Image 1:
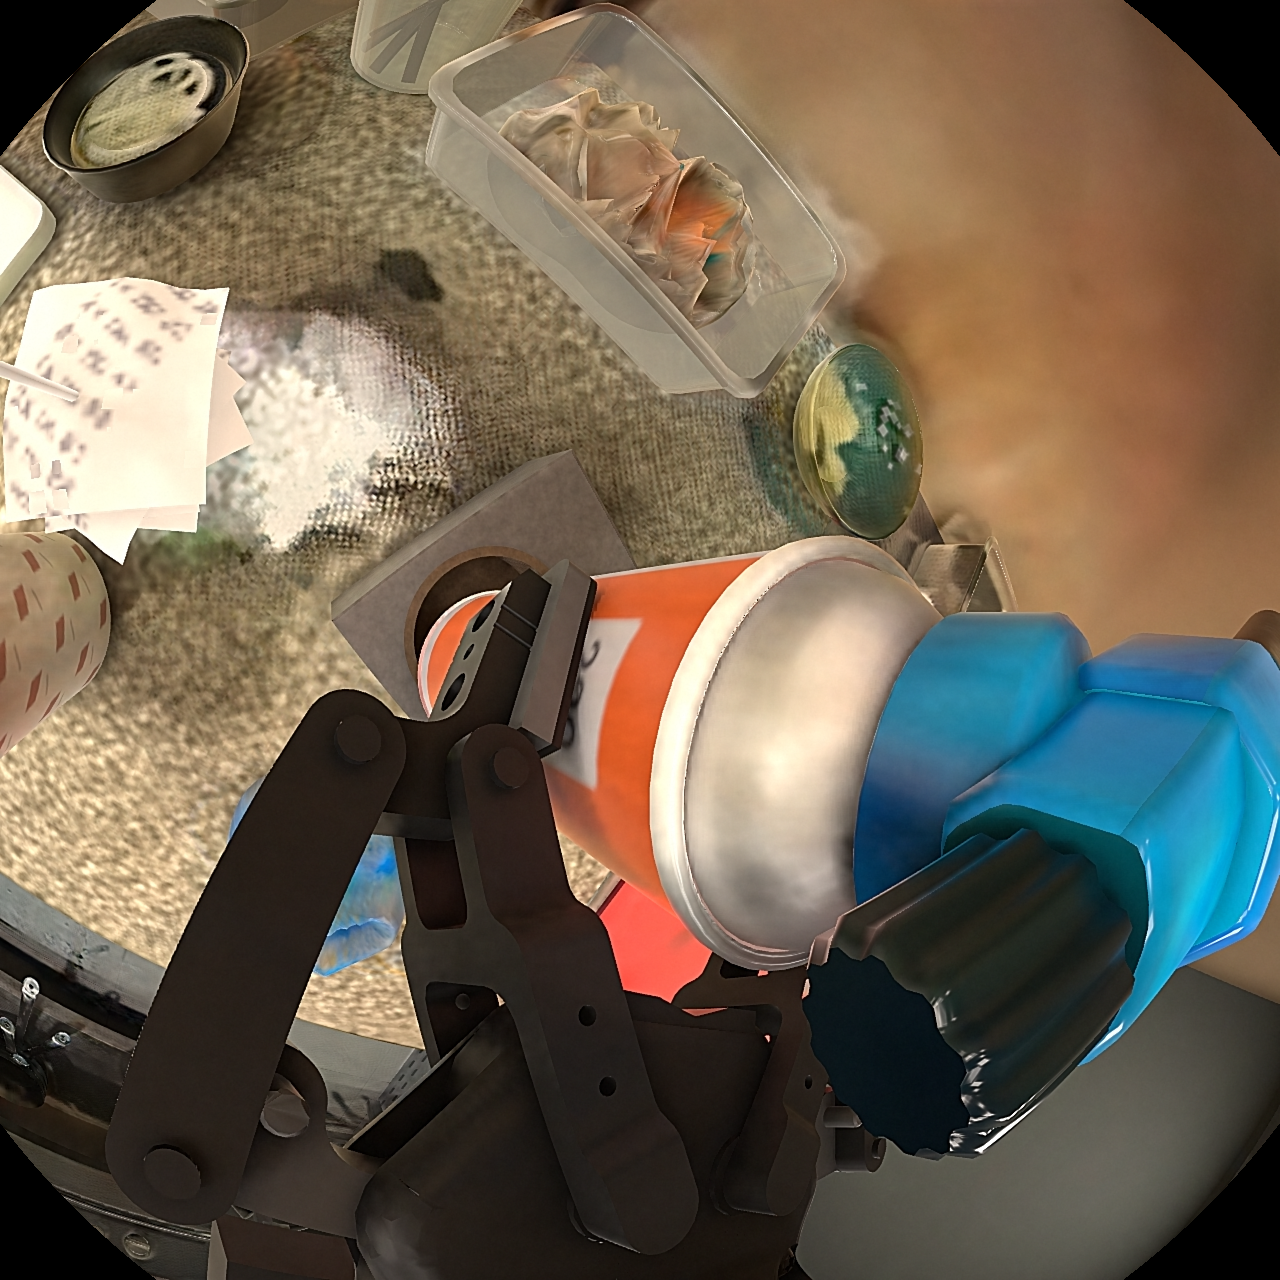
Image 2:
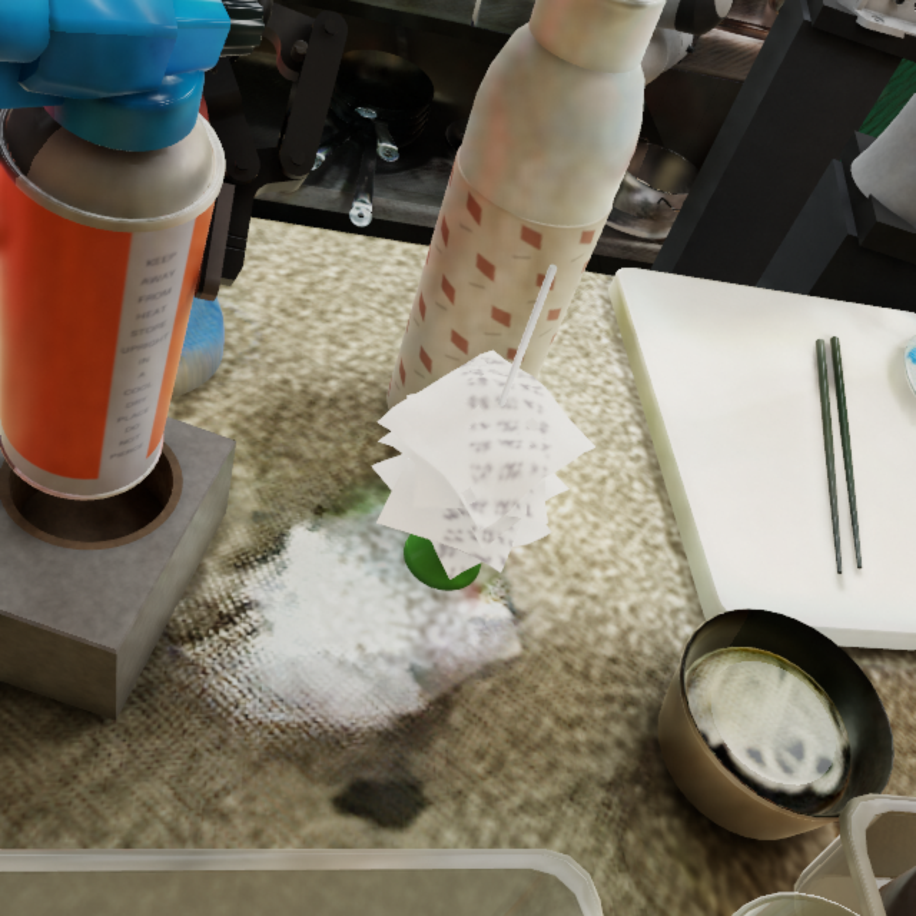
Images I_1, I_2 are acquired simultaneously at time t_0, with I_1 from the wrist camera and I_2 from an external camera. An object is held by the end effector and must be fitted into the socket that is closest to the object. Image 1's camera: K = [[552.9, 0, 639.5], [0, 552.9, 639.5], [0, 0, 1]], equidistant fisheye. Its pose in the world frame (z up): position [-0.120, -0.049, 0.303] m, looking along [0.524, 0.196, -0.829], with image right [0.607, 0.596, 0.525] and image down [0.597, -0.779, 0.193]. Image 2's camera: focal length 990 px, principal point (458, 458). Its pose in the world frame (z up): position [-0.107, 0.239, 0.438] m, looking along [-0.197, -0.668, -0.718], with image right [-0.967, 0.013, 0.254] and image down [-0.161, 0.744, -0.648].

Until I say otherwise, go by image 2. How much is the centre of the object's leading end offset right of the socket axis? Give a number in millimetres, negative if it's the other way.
-3.7
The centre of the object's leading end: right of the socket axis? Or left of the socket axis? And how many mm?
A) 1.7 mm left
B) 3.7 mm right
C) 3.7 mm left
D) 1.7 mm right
C
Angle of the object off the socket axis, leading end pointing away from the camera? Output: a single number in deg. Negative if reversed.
9
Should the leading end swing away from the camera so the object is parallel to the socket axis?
No
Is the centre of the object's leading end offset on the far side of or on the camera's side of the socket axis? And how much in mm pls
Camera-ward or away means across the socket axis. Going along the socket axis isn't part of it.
Far side, 11.7 mm
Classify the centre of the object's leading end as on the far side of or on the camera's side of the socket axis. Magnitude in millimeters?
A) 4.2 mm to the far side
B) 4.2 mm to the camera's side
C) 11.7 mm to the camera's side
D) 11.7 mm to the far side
D
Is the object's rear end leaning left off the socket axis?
No
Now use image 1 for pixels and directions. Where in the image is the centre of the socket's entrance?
(492, 636)
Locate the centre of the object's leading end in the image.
(499, 674)
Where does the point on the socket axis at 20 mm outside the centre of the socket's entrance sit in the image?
(507, 646)
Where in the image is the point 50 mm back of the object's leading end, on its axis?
(548, 688)
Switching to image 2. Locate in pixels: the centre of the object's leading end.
(82, 434)
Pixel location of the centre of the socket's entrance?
(93, 479)
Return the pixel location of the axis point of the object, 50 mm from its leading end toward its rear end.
(90, 363)
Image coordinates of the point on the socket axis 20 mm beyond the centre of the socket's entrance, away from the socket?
(92, 448)
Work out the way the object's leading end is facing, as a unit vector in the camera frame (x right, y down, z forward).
[-0.35, 0.53, 0.77]
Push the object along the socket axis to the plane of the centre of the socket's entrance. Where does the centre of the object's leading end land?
(83, 458)
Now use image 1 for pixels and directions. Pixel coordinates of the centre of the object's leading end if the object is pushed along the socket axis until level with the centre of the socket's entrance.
(488, 665)
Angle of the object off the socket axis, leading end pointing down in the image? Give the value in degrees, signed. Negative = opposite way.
10
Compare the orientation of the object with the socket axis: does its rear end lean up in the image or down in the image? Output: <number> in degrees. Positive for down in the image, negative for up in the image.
-10
